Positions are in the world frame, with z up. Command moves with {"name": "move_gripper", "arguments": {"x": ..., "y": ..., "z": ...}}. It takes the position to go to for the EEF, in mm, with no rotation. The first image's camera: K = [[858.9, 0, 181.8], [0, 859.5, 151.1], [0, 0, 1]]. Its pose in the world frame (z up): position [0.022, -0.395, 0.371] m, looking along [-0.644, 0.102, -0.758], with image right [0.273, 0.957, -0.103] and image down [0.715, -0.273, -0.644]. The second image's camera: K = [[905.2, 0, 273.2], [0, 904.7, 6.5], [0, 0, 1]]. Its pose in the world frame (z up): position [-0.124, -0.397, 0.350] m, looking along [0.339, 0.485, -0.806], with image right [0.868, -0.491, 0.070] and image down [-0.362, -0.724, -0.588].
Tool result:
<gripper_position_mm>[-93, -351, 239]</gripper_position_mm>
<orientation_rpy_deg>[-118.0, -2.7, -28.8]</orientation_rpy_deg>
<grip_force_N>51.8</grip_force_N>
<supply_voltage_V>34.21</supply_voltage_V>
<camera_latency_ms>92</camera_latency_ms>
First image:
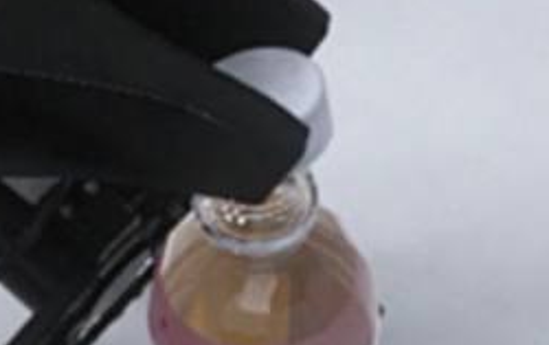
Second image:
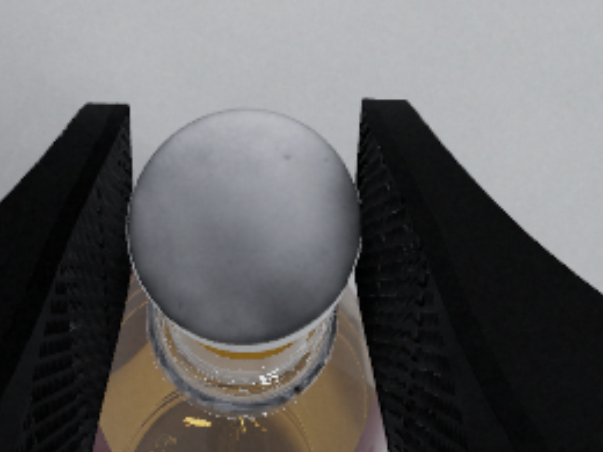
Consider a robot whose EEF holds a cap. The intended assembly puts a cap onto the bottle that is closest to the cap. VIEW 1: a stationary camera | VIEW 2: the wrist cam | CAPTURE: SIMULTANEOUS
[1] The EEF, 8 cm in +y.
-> {"name": "move_gripper", "arguments": {"x": -93, "y": -271, "z": 239}}

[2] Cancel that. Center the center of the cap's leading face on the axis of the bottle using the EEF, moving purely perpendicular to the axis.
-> {"name": "move_gripper", "arguments": {"x": -94, "y": -354, "z": 239}}
